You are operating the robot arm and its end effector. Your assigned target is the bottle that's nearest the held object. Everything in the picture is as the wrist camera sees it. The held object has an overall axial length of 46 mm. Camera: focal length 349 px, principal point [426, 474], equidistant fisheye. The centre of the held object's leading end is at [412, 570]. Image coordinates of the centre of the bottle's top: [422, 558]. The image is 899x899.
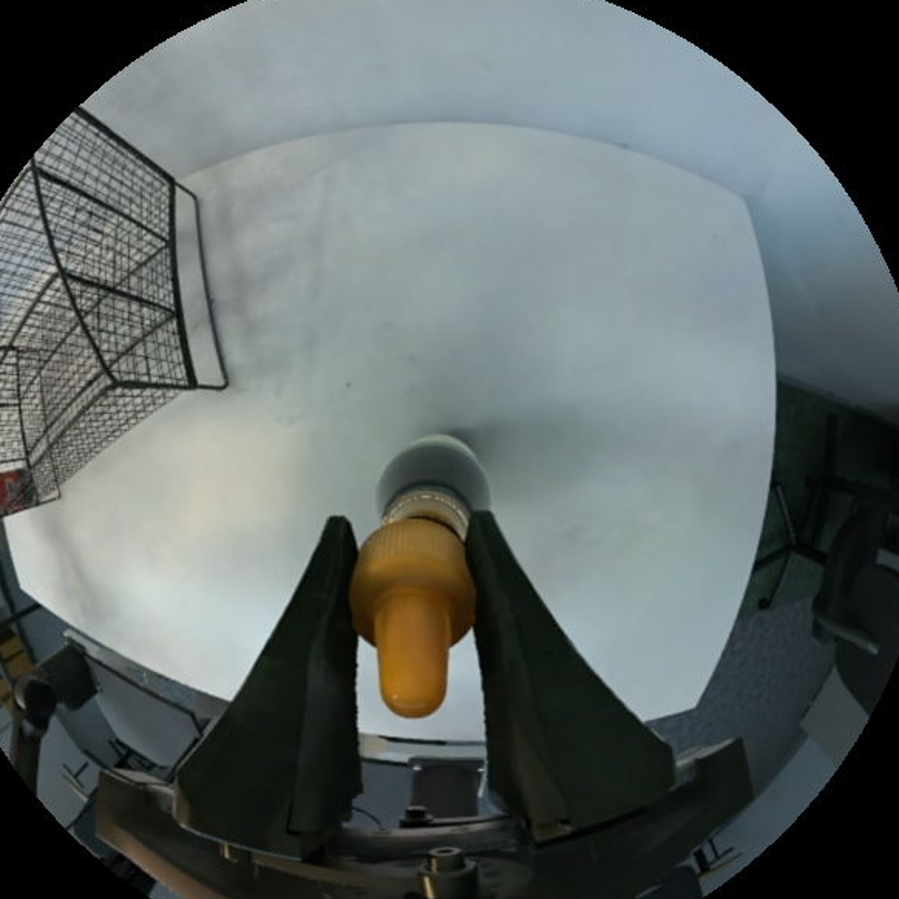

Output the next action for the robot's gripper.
Tilt the held object's rear end 7° left and 5° to the near side, pivoting on its leading end. Shift the held object 1.9 mm right and 1.9 mm to the near side. Then guide it straight on.
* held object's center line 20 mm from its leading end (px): [412, 616]
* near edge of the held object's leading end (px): [424, 519]
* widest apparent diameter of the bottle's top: 89 px
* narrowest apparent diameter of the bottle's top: 81 px
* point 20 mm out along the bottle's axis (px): [415, 591]
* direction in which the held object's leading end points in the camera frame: [-0.04, -0.27, 0.96]
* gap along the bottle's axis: 5.0 mm
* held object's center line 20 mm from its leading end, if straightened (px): [403, 607]
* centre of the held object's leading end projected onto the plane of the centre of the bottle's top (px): [414, 562]
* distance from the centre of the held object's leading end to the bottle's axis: 2.7 mm
